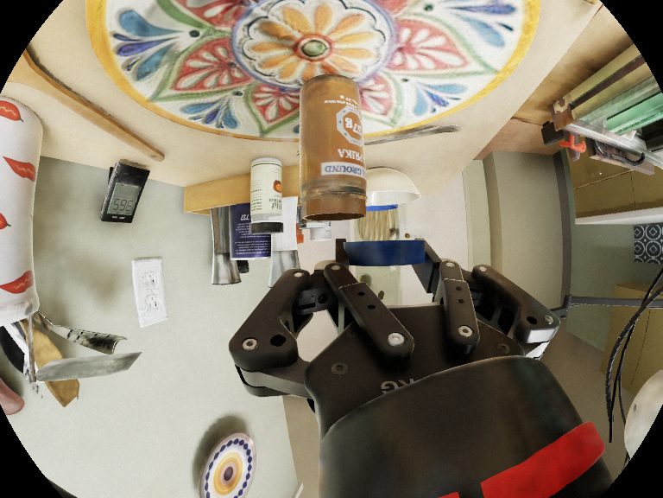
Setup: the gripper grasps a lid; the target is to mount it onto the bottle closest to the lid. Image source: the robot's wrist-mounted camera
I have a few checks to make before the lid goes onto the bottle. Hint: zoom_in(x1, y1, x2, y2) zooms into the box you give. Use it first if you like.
zoom_in(240, 110, 520, 390)
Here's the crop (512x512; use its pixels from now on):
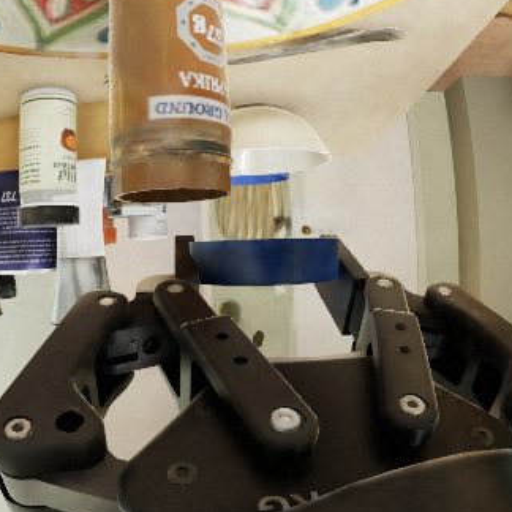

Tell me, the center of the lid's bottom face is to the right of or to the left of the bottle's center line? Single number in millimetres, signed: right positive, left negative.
31.7

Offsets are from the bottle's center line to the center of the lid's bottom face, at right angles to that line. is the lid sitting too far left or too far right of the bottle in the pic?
too far right

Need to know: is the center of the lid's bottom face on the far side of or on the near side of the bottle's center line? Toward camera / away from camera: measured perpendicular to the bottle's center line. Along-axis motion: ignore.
Near side

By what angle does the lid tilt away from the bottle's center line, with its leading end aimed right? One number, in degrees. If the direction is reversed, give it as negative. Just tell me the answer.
0.5

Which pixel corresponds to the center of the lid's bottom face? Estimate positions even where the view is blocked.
(263, 239)

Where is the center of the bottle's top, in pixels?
(173, 197)

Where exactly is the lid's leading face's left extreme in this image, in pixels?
(189, 242)

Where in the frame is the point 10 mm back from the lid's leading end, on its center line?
(264, 269)

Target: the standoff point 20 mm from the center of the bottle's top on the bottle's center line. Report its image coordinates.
(175, 250)

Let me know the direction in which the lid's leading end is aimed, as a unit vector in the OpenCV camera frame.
[-0.03, -1.00, -0.01]

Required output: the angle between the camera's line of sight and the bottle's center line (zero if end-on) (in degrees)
83.7°

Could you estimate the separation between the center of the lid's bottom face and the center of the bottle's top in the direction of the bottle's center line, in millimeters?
17.6 mm

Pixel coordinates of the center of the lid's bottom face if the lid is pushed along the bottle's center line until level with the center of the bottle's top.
(261, 188)

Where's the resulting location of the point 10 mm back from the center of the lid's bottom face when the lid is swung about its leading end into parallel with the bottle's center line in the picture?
(265, 269)
